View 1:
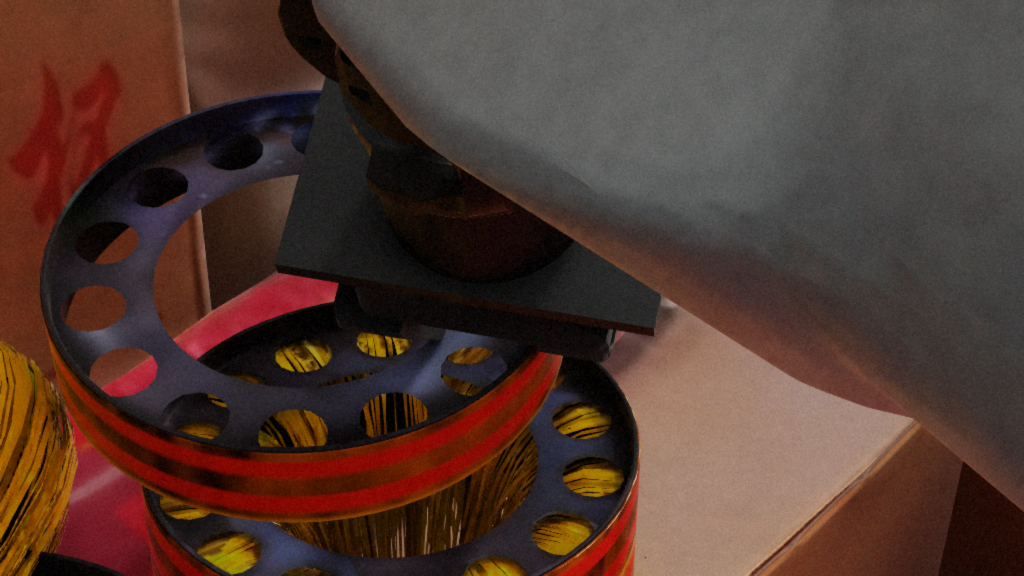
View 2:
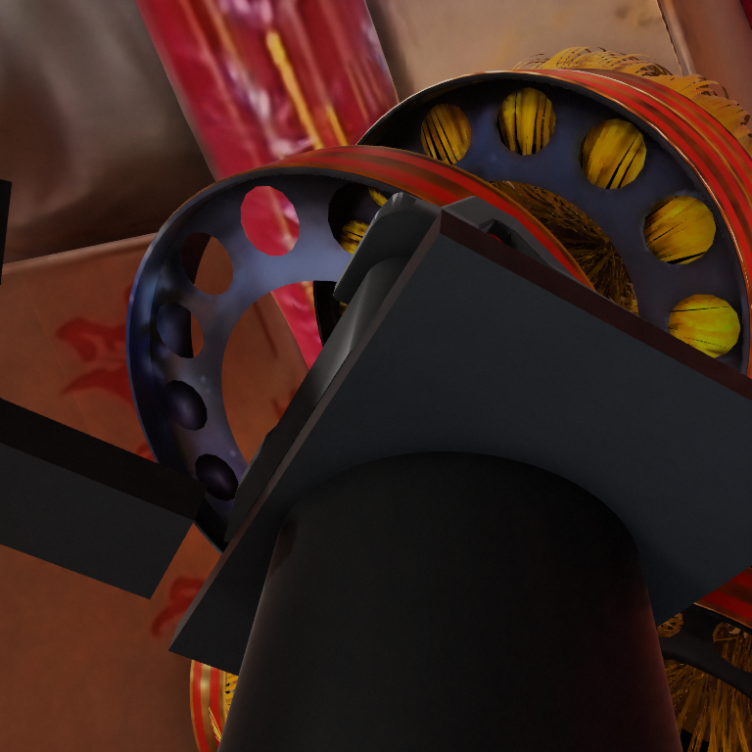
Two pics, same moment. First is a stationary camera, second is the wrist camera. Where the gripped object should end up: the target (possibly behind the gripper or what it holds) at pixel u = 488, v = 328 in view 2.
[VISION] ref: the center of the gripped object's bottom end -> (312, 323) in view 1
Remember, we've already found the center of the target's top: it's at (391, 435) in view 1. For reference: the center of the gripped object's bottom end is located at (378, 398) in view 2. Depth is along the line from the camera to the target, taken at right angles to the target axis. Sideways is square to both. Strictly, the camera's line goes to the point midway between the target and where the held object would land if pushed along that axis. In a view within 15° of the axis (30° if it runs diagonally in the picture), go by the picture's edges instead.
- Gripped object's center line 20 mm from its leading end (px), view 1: (308, 279)
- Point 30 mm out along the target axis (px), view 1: (388, 363)
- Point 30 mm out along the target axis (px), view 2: (443, 354)
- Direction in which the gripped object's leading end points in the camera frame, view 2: [0.46, -0.42, 0.78]
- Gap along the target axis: 36.5 mm
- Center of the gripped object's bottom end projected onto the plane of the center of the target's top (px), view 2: (436, 364)
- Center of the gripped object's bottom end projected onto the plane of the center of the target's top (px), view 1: (318, 411)

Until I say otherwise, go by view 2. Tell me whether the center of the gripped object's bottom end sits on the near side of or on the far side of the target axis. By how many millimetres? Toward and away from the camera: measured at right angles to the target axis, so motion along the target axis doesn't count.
Far side, 28.3 mm

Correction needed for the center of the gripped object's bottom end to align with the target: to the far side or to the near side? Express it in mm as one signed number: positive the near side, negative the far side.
28.3

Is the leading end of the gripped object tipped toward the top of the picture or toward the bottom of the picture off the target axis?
Up

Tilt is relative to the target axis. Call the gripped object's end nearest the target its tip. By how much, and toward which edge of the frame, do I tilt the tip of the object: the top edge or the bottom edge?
9° toward the bottom edge

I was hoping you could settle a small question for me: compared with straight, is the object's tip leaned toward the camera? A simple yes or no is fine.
No

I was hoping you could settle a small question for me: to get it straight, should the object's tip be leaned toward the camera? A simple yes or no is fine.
Yes
